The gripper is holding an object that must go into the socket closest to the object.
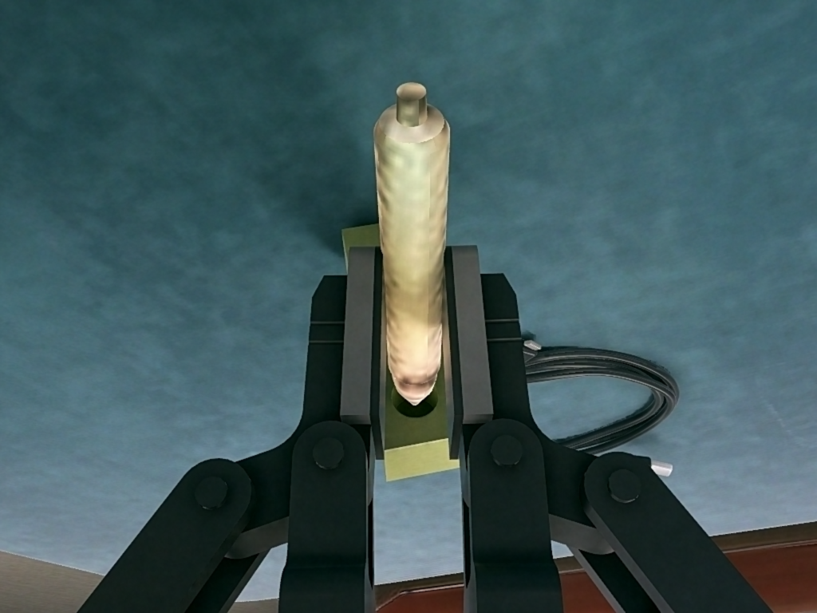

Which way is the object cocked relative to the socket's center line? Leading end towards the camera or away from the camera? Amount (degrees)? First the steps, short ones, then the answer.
Leading end at (414, 402)
50 mm back along its center line: (413, 281)
If it were straight, that would be at (415, 298)
The difference has a component of 17.2 px away from the camera
At about 4.09 px/mm, that's 17.2 / 4.09 = 4.2 mm
Its rear end leans asin(4.2 / 50) = 5° that way, so its leading end points towards the camera
Answer: towards, 5 deg
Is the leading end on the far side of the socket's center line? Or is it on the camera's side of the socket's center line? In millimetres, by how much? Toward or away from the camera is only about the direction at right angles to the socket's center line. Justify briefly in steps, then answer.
Leading end at (414, 402), socket at (414, 395)
Gap along the axis ≈ 3.9 mm
Pushed straight in, it lands at (414, 408)
Its miss has a component of 12.9 px towards the camera
Scale that way ≈ 3.44 px/mm
Offset = 12.9 / 3.44 = 3.8 mm
Answer: camera's side, 3.8 mm
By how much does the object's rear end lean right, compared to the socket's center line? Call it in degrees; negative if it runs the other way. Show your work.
Leading end at (414, 402)
50 mm back along its center line: (413, 281)
If it were straight, that would be at (415, 298)
The difference has a component of 2.3 px left
At about 4.89 px/mm, that's 2.3 / 4.89 = 0.5 mm
Its rear end leans asin(0.5 / 50) = 1° that way, so its leading end points right
Answer: -1
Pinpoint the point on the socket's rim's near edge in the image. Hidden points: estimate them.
(414, 417)
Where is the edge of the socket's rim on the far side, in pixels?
(415, 374)
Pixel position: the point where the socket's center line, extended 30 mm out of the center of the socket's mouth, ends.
(415, 340)
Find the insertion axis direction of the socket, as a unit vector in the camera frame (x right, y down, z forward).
[0.00, 0.53, 0.85]
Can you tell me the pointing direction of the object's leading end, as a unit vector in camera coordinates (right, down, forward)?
[0.01, 0.60, 0.80]
